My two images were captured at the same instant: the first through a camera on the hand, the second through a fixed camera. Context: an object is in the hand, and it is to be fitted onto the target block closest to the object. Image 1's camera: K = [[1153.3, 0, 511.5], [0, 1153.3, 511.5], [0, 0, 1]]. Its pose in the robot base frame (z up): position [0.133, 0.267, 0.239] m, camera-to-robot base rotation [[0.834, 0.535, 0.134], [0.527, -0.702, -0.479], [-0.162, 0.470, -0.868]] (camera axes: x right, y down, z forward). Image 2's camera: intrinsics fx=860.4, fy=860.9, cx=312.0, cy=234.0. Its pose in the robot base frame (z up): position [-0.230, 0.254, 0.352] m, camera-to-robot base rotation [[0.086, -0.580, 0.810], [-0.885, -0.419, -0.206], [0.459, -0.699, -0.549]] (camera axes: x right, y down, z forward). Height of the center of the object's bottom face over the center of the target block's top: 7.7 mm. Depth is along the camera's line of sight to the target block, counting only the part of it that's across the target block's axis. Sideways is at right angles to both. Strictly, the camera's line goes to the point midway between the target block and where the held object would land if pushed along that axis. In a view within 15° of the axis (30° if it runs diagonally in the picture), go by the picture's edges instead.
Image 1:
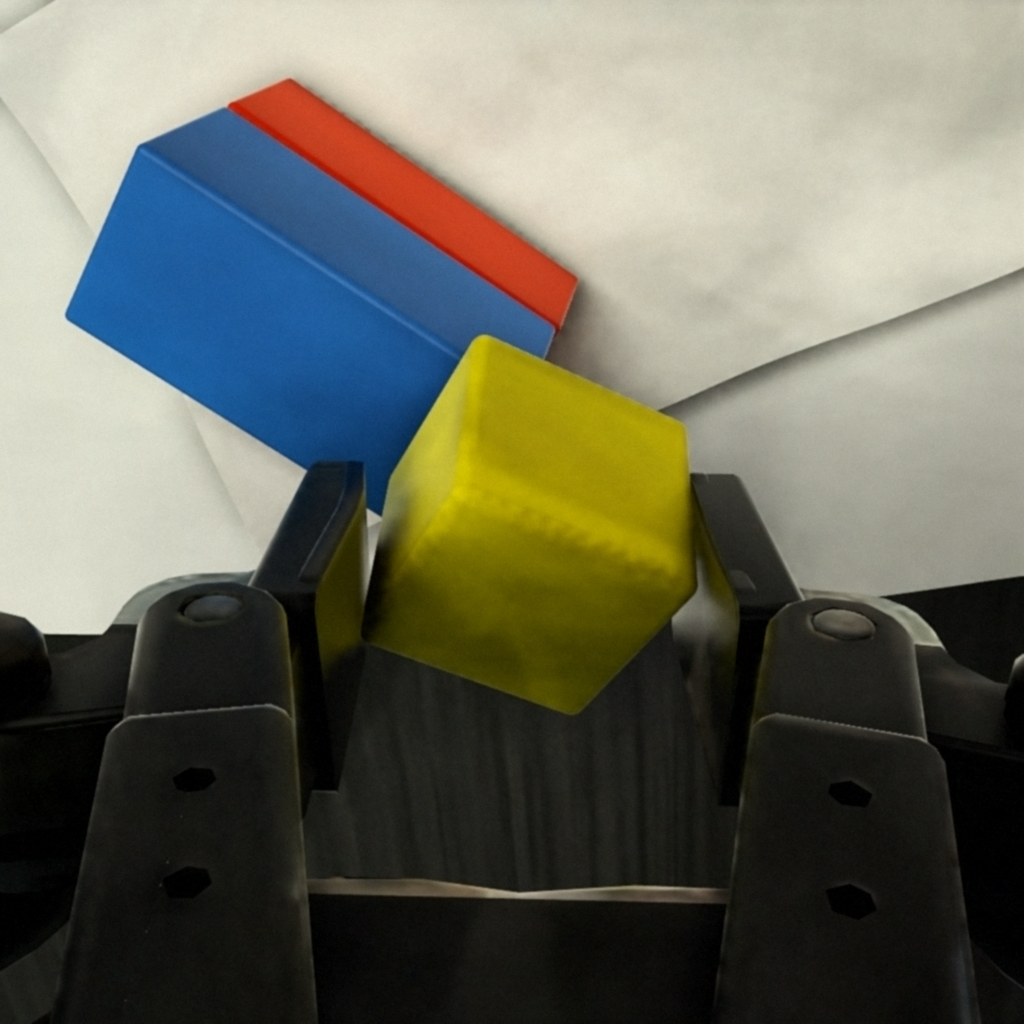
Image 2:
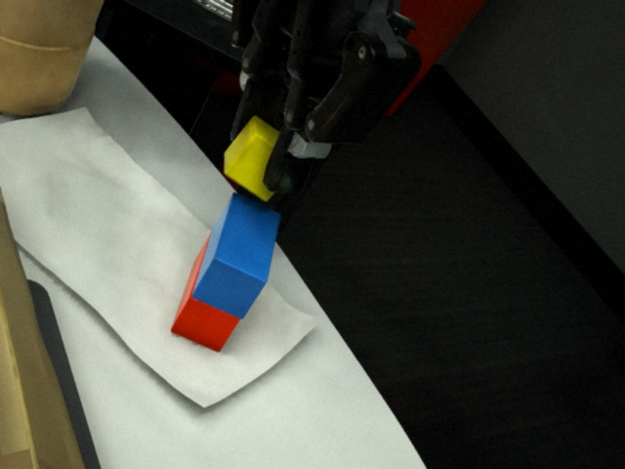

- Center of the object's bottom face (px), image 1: (534, 449)
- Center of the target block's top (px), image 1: (290, 359)
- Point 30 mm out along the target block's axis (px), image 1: (201, 455)
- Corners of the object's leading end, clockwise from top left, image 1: (479, 324), (691, 420), (580, 554), (387, 476)
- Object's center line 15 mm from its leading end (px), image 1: (528, 534)
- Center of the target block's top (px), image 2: (249, 234)
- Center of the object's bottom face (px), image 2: (244, 178)
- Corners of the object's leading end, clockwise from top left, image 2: (223, 153), (264, 181), (266, 203), (222, 174)
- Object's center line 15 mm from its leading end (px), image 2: (261, 156)
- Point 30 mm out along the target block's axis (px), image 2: (275, 190)
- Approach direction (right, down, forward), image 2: [-0.46, 0.70, 0.55]
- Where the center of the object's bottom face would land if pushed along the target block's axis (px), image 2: (238, 189)
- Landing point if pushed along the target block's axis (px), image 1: (542, 425)

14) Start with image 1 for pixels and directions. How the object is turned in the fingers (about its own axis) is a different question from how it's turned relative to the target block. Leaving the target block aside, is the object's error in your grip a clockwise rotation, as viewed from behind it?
Yes

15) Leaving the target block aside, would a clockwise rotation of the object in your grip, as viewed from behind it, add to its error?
Yes

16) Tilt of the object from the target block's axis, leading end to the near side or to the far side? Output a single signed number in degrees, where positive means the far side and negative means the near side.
-11.2

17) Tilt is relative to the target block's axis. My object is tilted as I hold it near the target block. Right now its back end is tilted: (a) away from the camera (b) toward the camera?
a

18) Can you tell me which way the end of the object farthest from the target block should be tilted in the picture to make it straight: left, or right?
Left

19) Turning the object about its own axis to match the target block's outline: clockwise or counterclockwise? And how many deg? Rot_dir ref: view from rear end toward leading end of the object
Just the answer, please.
Clockwise, 3.5 degrees

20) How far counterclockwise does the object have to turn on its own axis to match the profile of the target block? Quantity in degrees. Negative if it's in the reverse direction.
-3.5

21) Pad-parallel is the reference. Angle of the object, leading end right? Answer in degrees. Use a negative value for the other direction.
+1.9

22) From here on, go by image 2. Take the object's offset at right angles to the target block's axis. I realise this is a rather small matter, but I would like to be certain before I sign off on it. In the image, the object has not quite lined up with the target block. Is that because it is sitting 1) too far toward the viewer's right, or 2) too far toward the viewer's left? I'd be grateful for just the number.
2

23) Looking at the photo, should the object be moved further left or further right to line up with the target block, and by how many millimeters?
Further right, 17 mm
